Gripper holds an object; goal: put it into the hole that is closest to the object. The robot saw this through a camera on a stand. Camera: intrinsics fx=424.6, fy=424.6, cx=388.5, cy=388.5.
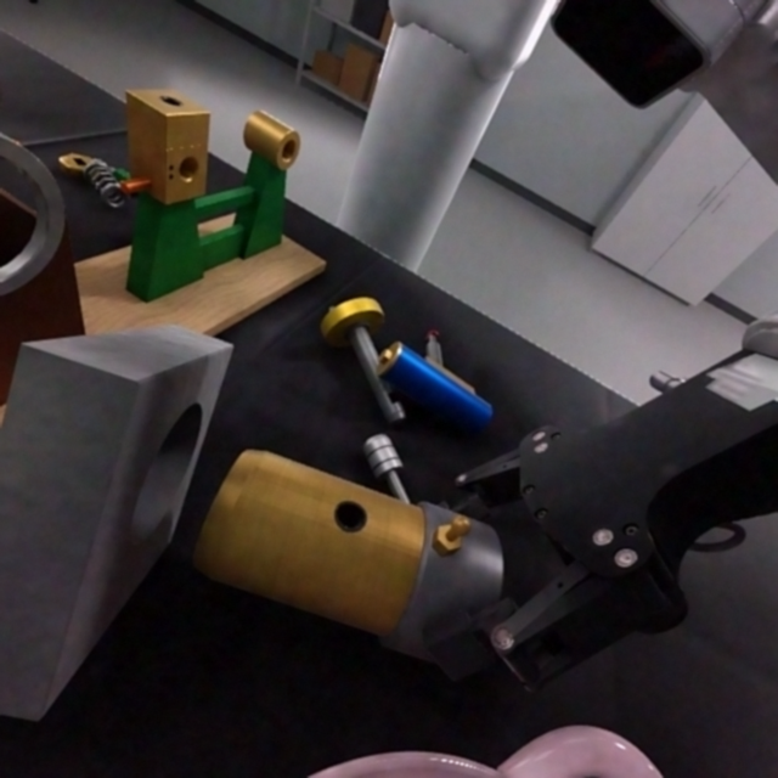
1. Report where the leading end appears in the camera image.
(223, 505)

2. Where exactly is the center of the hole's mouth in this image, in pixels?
(170, 470)

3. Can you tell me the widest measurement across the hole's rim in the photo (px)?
155 px

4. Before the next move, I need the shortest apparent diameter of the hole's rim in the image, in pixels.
35 px

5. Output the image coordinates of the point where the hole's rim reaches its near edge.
(152, 463)

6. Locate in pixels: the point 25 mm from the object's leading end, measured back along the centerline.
(284, 527)

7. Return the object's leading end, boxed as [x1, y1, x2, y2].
[191, 449, 249, 567]

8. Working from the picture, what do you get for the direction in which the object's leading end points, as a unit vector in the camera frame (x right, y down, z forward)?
[-0.93, -0.36, -0.09]

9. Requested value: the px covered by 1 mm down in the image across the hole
2.9

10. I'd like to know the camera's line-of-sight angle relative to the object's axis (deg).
81 degrees

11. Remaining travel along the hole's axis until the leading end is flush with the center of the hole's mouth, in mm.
21.2 mm

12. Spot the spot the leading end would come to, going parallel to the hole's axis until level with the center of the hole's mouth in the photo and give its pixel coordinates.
(168, 489)

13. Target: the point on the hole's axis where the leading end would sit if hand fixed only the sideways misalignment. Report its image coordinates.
(227, 487)

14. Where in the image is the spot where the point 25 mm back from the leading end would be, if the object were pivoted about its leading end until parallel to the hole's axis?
(285, 523)

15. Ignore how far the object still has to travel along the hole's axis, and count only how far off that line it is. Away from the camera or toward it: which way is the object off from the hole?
away

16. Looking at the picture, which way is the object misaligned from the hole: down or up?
Down

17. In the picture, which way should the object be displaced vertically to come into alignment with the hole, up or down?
Up

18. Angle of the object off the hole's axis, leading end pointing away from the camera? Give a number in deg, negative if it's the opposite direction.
3

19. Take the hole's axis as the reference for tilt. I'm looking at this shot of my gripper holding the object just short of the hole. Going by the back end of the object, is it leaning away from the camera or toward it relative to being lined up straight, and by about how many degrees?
Toward the camera, 3°

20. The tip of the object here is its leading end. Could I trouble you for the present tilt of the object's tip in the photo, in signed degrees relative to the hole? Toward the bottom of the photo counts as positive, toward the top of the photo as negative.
-3°
